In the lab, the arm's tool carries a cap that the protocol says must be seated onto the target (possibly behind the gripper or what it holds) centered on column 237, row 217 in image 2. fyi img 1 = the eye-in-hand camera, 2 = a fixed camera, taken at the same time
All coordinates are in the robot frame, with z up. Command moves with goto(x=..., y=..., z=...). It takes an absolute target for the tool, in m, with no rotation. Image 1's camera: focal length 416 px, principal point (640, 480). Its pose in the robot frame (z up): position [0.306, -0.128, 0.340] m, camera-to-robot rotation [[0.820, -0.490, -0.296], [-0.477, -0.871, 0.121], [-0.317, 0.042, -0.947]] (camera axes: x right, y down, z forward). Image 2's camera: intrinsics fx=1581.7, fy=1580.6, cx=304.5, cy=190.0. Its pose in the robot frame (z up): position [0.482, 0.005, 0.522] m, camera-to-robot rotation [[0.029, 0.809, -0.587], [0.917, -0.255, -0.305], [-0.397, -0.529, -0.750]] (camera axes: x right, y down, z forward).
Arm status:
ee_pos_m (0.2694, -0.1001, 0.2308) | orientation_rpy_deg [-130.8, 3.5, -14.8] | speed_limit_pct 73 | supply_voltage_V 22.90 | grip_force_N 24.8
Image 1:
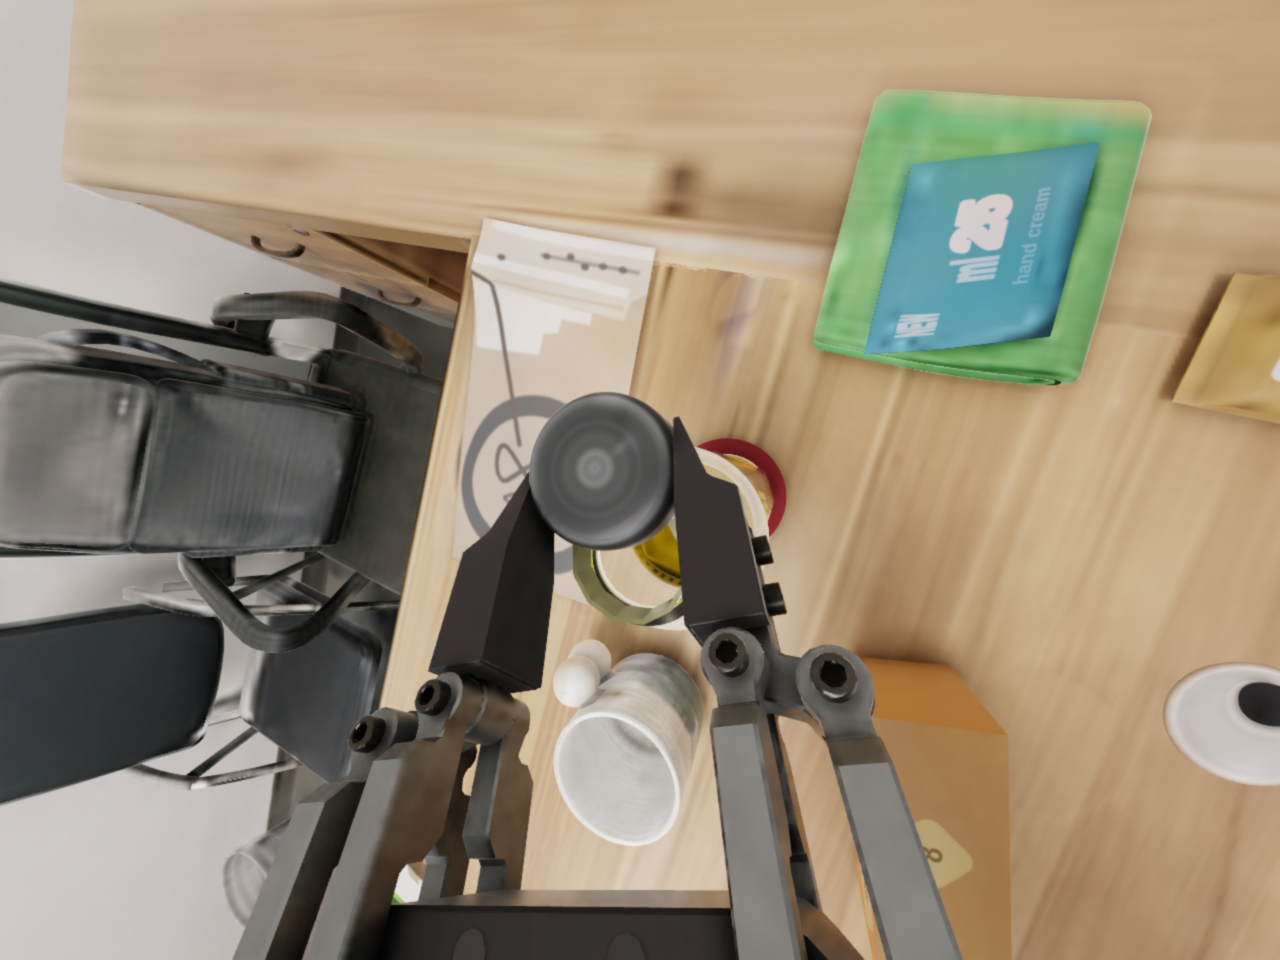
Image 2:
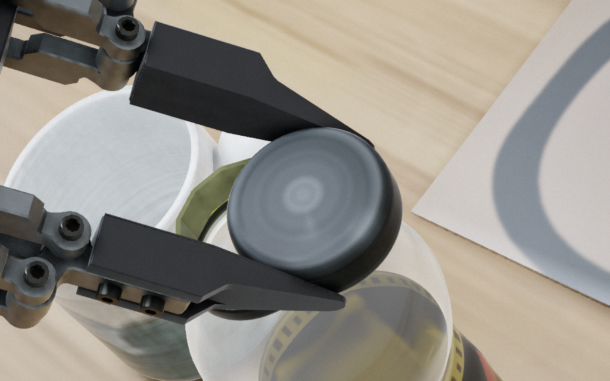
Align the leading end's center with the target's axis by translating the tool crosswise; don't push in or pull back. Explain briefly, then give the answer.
Now at (0.2694, -0.1001, 0.2308)
Move by (-0.0101, -0.0232, 0.0000)
x: 0.2694 - 0.0101 = 0.2593
y: -0.1001 - 0.0232 = -0.1233
z: 0.2308 + 0.0000 = 0.2308
Answer: goto(x=0.2593, y=-0.1233, z=0.2308)
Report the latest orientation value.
[-130.8, 3.5, -14.8]
